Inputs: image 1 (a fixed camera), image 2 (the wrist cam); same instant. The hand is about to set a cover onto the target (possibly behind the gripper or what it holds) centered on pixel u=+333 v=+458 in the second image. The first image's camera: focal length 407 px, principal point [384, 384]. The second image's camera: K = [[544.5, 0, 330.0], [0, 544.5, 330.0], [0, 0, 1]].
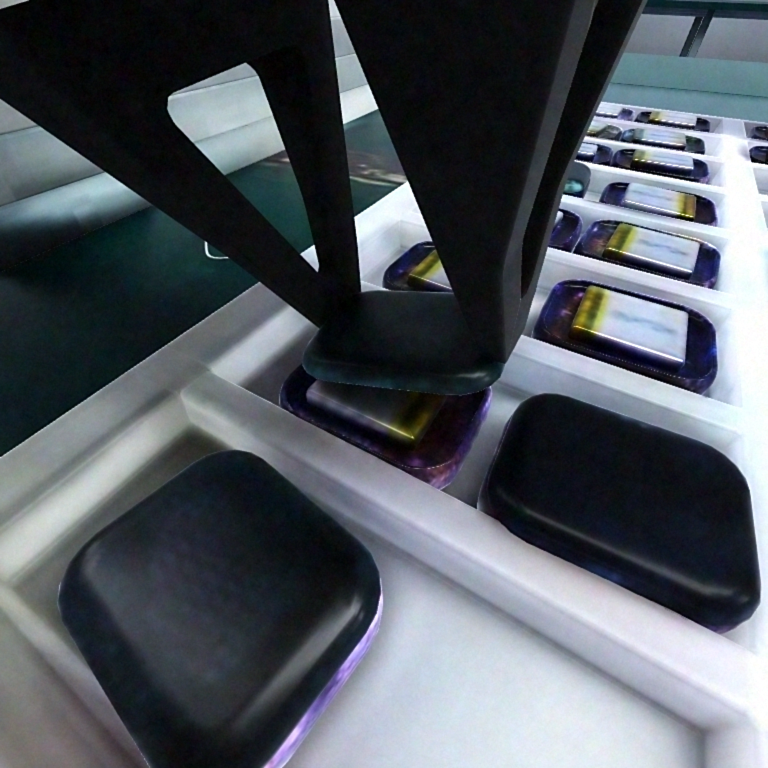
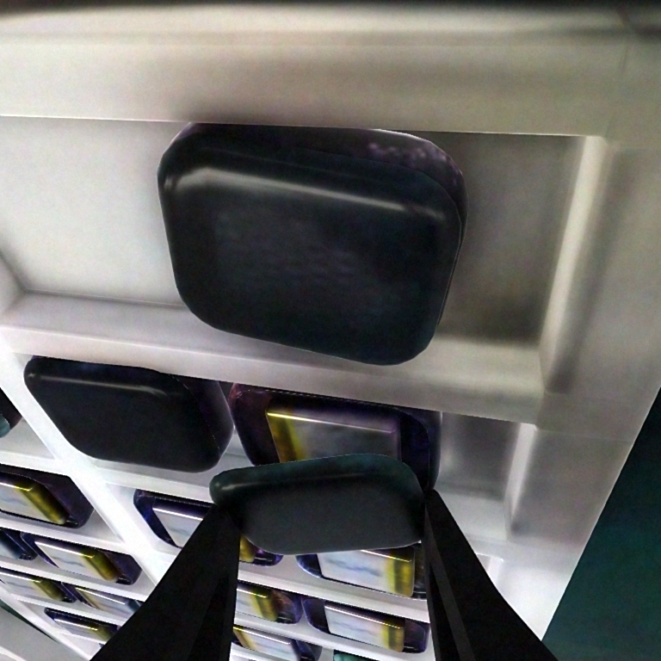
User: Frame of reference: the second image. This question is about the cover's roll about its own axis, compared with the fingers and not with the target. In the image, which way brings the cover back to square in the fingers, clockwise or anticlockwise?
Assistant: clockwise
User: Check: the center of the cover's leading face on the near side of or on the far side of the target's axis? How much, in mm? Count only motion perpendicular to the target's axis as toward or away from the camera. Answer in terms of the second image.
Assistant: Far side, 8.5 mm
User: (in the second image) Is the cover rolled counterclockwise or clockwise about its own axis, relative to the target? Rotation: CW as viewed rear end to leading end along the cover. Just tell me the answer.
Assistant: Counterclockwise
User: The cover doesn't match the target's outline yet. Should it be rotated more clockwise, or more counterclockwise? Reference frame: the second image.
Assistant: It should be rotated more clockwise.
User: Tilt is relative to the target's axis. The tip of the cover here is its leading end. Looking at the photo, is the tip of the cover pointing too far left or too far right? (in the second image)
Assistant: It's pointing too far left.
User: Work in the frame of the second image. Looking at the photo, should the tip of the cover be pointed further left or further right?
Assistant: It should be pointed further right.
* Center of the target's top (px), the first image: [385, 377]
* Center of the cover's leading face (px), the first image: [408, 337]
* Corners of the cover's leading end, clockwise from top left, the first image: [350, 296], [515, 302], [498, 401], [286, 377]
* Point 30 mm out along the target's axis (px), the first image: [388, 265]
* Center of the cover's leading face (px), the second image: [323, 505]
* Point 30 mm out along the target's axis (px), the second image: [295, 593]
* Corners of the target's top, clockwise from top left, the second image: [261, 412], [396, 431], [399, 499], [282, 480]
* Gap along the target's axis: 7.4 mm
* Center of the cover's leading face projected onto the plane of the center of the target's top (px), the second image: [331, 477]
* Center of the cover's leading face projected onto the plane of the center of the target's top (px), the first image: [406, 360]
